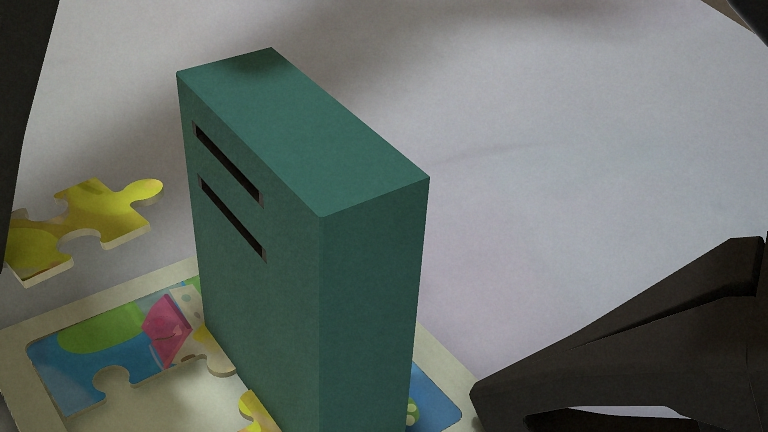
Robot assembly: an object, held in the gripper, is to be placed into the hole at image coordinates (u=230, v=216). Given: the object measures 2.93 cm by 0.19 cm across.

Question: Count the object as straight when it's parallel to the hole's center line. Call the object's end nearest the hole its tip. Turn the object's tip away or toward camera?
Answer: toward

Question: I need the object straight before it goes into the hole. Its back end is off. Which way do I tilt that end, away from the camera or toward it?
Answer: Away from the camera.

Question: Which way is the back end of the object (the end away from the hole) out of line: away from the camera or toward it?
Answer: Toward it

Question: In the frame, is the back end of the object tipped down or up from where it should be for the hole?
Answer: down

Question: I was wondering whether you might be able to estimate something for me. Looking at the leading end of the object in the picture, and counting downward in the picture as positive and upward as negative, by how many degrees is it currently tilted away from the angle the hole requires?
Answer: -5.8°

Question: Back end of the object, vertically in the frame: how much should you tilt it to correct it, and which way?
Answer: 5.8°, up

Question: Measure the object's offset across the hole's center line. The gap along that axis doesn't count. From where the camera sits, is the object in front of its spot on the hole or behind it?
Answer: behind

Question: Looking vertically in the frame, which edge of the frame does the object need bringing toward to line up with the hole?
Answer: The bottom edge

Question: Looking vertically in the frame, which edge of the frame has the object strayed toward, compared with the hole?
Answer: The top edge
